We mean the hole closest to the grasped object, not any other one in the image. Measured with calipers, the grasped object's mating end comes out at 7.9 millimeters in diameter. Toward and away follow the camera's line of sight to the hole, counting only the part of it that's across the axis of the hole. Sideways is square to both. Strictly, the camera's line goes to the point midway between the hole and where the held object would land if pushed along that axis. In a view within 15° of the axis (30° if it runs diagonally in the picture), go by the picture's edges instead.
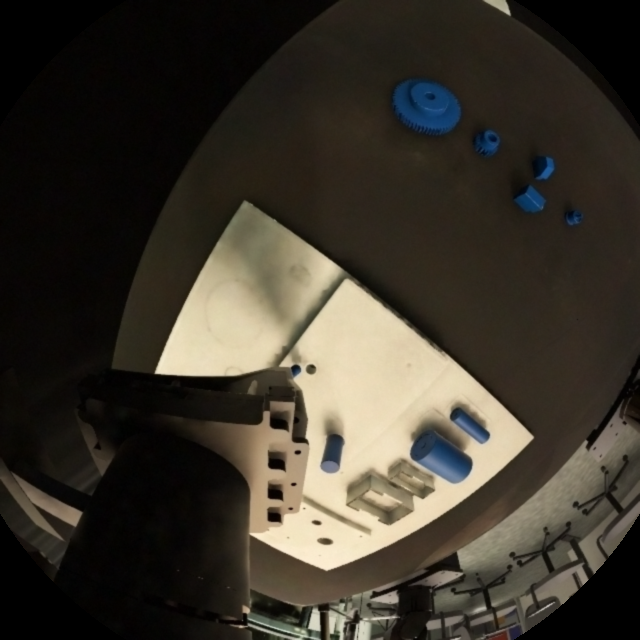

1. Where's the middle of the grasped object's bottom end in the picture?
(296, 368)
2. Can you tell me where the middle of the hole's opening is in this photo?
(310, 369)
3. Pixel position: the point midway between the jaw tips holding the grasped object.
(280, 377)
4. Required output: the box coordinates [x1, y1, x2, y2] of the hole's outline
[305, 364, 316, 374]
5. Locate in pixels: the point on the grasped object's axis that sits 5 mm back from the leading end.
(294, 371)
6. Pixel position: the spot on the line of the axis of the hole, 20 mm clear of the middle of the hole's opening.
(305, 379)
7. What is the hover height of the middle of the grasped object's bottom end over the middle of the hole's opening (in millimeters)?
6.7
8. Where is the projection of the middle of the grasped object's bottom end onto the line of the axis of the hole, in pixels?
(309, 372)
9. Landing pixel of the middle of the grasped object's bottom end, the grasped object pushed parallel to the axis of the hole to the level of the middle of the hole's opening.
(298, 365)
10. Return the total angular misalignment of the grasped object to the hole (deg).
9
